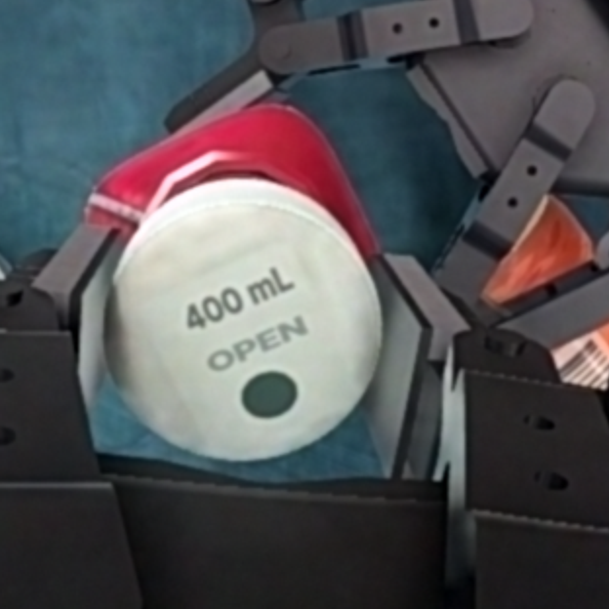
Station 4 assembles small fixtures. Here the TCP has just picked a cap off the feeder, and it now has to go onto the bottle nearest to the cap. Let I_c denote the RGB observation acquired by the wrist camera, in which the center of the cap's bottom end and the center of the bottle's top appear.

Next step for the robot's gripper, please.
Swing the cap's upper end 16 degrees up in the image, pivoting on its bottom. Move the cap 8.4 mm up in the image. Then slide it straight on.
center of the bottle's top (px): (237, 250)
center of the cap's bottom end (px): (240, 302)
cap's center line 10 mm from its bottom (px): (241, 323)
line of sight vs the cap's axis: 19 degrees
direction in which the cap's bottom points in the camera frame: [0.05, -0.22, 0.97]
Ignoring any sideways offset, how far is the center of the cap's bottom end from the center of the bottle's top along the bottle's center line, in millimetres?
Can't tell exactly when looking along the axis: about 0 to 12 mm. A look from the side would settle it.
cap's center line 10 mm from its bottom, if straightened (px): (241, 305)
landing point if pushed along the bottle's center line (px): (240, 300)
